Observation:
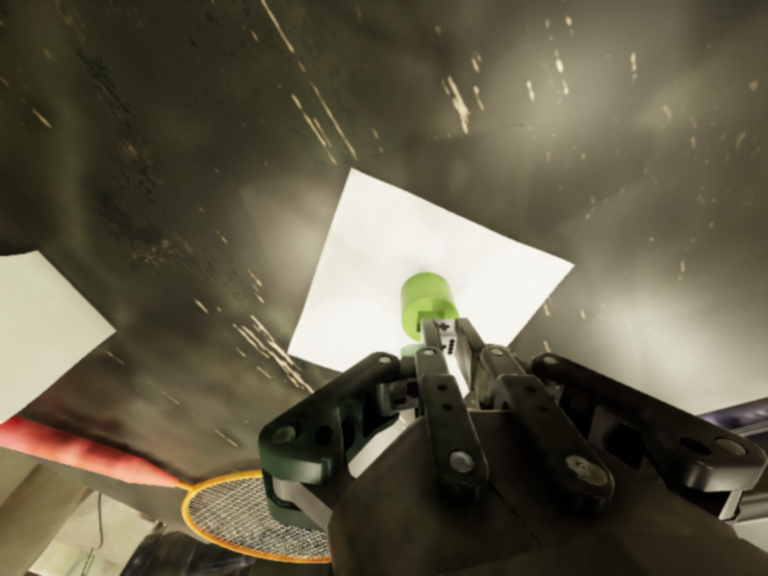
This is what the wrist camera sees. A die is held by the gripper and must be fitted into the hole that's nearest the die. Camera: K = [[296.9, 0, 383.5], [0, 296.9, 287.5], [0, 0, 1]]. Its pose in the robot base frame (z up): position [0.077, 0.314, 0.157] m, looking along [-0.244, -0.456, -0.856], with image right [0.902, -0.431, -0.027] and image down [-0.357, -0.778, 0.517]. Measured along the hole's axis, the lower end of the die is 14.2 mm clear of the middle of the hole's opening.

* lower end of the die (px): (440, 328)
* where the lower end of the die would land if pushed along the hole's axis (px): (437, 314)
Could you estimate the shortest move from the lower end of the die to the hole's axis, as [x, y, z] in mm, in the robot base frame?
[-5.9, -3.6, 0.0]
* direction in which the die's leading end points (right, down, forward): [0.02, -0.51, 0.86]
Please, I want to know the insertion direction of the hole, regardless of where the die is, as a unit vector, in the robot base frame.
[0.00, 0.00, -1.00]
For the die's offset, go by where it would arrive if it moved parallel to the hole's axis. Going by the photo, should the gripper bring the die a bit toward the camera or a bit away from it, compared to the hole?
A bit away from the camera, 5 mm.
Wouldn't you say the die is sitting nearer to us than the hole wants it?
Yes
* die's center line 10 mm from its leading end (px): (442, 340)
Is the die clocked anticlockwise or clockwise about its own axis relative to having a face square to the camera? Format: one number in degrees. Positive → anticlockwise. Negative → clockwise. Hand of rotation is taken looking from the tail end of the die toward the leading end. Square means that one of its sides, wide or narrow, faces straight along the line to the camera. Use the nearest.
-17
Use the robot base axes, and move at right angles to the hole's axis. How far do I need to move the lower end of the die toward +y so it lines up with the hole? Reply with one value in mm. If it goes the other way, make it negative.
-4
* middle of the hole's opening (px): (430, 321)
